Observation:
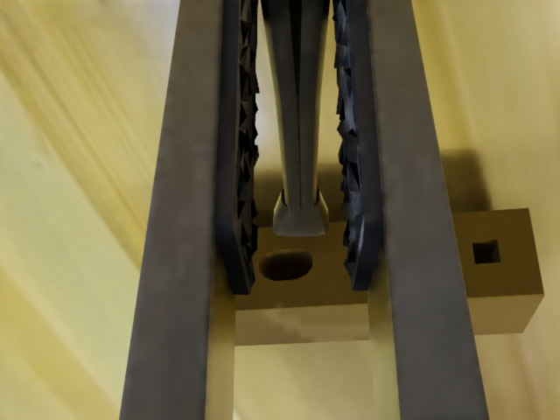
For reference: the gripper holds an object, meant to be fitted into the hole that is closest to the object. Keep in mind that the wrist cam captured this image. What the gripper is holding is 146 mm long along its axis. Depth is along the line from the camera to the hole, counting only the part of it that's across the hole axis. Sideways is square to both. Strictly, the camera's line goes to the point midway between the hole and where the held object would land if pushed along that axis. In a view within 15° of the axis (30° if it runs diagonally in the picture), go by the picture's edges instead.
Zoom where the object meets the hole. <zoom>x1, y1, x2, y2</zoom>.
<zoom>220, 90, 490, 360</zoom>
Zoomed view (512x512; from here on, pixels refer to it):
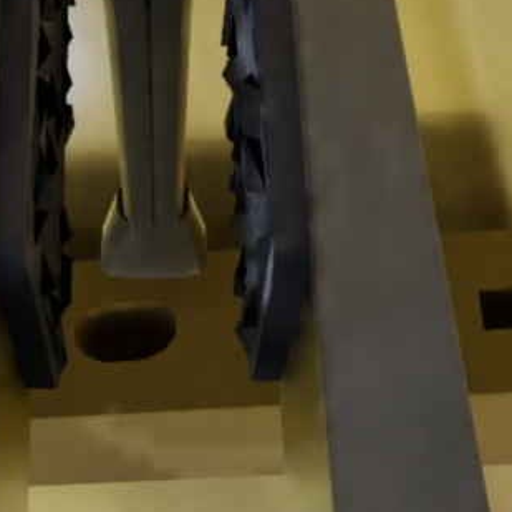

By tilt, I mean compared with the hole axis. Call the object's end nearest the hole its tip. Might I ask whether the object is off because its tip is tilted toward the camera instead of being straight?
Yes

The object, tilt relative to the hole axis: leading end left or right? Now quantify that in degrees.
left, 11.5°

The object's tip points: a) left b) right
a

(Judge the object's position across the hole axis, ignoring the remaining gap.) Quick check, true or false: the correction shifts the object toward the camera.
False

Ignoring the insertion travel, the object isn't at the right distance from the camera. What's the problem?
It's too close to the camera.

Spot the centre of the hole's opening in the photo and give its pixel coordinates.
[125, 331]

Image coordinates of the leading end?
[154, 265]

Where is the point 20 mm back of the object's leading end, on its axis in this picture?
[152, 159]

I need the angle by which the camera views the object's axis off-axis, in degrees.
35.8°

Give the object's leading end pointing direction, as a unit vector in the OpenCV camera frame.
[0.04, 0.61, 0.79]

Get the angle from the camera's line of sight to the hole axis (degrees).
22.7°

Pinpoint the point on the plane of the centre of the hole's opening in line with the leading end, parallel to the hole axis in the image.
[181, 337]

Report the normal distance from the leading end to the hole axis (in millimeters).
8.2 mm
